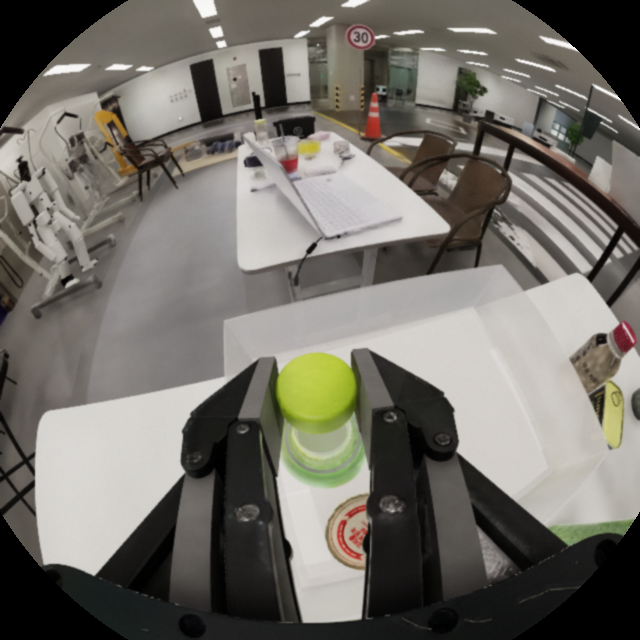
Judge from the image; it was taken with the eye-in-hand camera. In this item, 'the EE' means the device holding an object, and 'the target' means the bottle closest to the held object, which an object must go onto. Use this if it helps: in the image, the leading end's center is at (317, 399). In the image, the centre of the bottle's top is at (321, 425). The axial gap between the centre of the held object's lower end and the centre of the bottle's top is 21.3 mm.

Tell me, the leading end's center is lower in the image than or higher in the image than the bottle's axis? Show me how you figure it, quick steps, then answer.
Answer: Leading end at (317, 399), bottle at (321, 425)
Gap along the axis ≈ 21.3 mm
Pushed straight on, it lands at (320, 413)
Its miss has a component of 12.3 px up in the image
Scale that way ≈ 2.05 px/mm
Offset = 12.3 / 2.05 = 6.0 mm
Answer: Higher

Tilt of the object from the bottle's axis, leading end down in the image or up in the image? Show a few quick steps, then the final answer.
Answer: Leading end at (317, 399)
10 mm back along its center line: (315, 386)
If it were straight, that would be at (316, 390)
The difference has a component of 4.3 px up in the image
At about 2.58 px/mm, that's 4.3 / 2.58 = 1.7 mm
Its rear end leans asin(1.7 / 10) = 10° that way, so its leading end points down in the image
Answer: Down

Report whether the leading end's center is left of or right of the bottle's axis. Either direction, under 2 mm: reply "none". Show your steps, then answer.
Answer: Leading end at (317, 399), bottle at (321, 425)
Gap along the axis ≈ 21.3 mm
Pushed straight on, it lands at (320, 413)
Its miss has a component of 1.0 px left
Scale that way ≈ 2.17 px/mm
Offset = 1.0 / 2.17 = 0.5 mm
Answer: none
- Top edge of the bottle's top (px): (321, 399)
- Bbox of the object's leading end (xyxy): [279, 368, 356, 434]
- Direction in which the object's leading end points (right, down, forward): [0.06, 0.72, 0.69]
